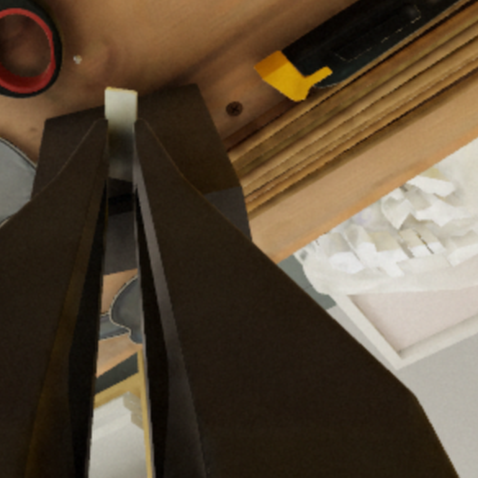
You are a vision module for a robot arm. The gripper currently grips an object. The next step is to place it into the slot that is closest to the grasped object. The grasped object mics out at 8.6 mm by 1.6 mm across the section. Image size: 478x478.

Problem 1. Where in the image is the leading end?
[121, 178]

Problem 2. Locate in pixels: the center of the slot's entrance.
[115, 200]

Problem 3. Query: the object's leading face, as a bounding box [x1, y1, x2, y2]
[106, 172, 136, 183]

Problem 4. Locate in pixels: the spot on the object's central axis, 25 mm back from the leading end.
[120, 105]

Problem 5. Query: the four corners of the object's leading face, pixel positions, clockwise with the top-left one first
[108, 172], [136, 179], [135, 183], [106, 176]

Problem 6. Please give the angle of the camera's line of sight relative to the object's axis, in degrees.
43°

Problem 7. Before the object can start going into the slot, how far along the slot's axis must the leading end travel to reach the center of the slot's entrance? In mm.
3 mm

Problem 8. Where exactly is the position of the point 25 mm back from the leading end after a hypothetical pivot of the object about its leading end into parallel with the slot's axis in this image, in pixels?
[98, 107]

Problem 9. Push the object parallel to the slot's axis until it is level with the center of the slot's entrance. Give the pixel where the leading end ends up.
[123, 184]

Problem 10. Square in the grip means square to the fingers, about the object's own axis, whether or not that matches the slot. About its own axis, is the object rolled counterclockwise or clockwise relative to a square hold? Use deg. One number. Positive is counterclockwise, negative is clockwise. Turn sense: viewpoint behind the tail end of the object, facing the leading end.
-16

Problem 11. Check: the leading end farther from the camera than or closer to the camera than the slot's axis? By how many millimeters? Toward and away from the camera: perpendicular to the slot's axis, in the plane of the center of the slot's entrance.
farther, 4 mm

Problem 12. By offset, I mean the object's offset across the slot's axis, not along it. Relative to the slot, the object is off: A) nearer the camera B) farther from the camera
B

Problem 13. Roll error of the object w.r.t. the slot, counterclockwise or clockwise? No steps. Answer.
clockwise

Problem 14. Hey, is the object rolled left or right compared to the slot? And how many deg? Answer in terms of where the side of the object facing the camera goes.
left, 20°

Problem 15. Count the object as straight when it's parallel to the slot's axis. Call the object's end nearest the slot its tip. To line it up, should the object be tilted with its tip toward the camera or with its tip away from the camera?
Tilt it 4° with its tip toward the camera.

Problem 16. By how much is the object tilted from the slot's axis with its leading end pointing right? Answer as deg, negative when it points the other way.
-13

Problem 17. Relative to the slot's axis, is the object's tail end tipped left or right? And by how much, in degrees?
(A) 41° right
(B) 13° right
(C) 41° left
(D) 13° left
B
